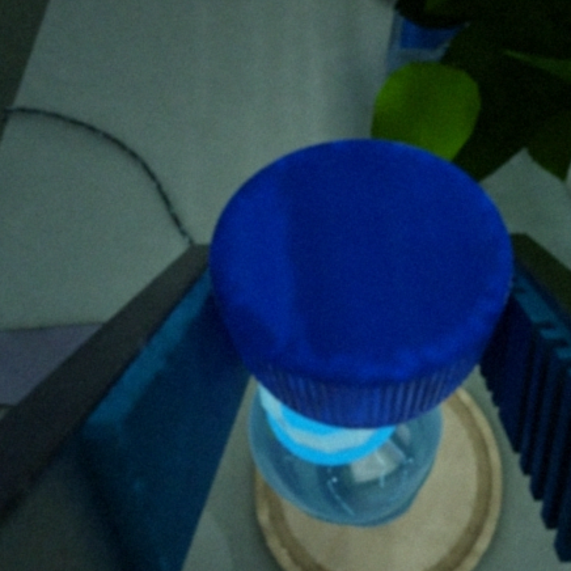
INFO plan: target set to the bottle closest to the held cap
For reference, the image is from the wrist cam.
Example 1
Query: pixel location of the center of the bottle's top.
(325, 371)
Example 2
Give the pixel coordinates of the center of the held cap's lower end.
(361, 313)
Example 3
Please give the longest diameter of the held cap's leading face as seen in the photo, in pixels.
240
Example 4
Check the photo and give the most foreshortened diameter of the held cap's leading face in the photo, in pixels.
208
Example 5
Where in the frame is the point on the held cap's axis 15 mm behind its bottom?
(361, 261)
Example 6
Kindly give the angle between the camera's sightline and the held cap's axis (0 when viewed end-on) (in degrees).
30
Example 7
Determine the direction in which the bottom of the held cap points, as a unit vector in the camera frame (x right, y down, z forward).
[-0.02, 0.50, 0.87]
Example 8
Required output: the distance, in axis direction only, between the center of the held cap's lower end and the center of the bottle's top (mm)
44.1
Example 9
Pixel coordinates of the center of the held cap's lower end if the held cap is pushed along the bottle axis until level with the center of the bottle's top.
(373, 387)
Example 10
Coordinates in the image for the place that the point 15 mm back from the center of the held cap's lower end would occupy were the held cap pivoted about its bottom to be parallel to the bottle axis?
(354, 268)
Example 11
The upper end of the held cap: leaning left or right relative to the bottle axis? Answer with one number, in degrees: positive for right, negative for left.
+5
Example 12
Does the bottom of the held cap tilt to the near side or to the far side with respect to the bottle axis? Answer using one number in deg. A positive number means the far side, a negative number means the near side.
-3
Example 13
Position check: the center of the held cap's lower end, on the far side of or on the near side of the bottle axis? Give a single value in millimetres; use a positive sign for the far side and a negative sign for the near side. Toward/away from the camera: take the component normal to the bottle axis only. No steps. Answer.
-8.3
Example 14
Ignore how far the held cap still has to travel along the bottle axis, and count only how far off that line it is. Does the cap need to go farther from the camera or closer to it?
Farther from the camera, by 8.3 mm.
